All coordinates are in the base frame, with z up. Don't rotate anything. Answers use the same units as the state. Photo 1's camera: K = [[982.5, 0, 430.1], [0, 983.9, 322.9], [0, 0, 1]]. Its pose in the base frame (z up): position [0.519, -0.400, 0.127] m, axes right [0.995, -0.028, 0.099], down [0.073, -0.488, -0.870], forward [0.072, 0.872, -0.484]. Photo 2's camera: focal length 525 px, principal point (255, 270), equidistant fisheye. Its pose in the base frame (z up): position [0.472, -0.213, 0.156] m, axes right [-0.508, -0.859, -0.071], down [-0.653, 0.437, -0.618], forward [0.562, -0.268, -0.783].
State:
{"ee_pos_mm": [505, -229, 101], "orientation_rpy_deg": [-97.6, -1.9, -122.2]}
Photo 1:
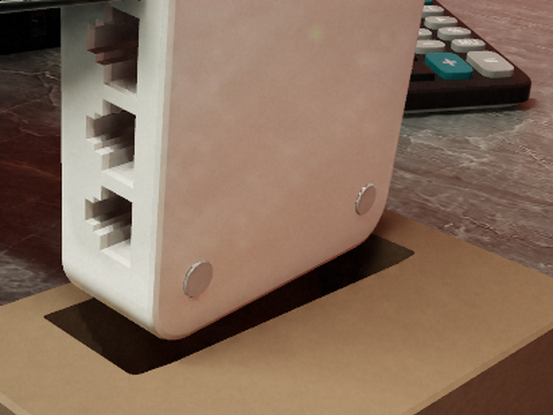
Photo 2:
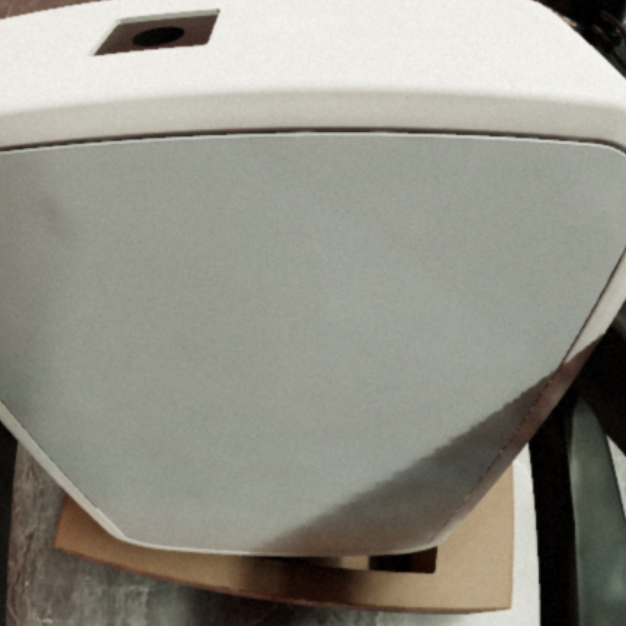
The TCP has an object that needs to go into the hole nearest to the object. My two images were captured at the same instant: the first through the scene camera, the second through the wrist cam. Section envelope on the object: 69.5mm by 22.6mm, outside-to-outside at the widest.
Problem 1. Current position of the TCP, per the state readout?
[505, -229, 101]

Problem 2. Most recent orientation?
[-97.6, -1.9, -122.2]
